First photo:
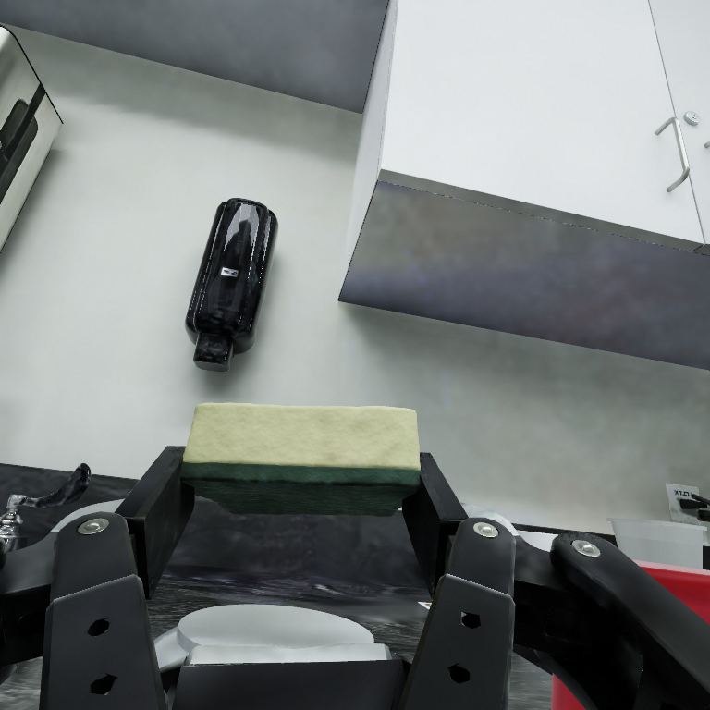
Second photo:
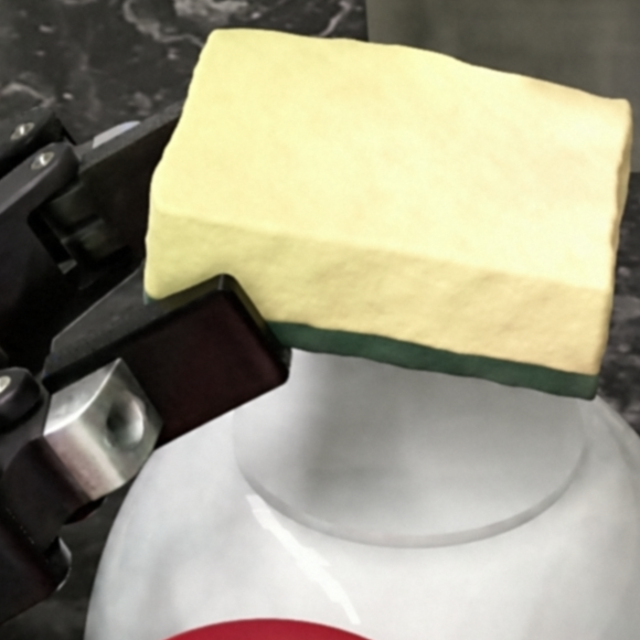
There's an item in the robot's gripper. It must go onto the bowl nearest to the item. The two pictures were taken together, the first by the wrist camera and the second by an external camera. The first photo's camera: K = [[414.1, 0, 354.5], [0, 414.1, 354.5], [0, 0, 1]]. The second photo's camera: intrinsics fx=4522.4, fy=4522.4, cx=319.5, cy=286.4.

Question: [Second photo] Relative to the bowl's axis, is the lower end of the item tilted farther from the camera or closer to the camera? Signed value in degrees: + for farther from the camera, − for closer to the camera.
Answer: -4
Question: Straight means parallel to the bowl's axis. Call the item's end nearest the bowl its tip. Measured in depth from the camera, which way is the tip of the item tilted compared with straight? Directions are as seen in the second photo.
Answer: Toward the camera
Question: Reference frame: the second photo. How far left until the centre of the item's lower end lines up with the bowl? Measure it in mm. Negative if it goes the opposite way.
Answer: -4
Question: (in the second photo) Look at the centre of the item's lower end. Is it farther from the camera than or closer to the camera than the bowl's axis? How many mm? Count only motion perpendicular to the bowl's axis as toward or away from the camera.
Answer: 3 mm closer
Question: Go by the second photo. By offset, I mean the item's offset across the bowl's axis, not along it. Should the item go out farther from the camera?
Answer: Yes
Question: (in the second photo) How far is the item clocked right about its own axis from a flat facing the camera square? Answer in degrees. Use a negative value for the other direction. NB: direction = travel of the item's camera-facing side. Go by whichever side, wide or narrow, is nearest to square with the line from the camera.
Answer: -2
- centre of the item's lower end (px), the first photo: (304, 505)
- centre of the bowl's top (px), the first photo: (279, 627)
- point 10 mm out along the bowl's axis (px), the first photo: (284, 592)
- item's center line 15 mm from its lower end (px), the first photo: (307, 462)
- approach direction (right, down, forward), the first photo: [-0.11, 0.93, -0.35]
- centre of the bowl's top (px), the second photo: (408, 426)
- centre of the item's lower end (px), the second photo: (387, 261)
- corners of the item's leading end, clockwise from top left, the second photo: (197, 123), (621, 198), (592, 409), (134, 328)
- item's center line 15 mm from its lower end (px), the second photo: (399, 187)
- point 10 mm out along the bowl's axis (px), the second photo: (409, 381)
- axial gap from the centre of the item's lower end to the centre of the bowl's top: 38 mm
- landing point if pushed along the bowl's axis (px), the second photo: (383, 434)
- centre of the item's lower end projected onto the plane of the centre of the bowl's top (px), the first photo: (286, 631)
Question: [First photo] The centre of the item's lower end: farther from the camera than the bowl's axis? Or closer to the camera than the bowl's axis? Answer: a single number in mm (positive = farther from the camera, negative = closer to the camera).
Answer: -4
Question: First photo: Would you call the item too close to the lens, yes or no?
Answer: Yes
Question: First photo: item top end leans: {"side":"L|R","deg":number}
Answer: {"side":"L","deg":4}
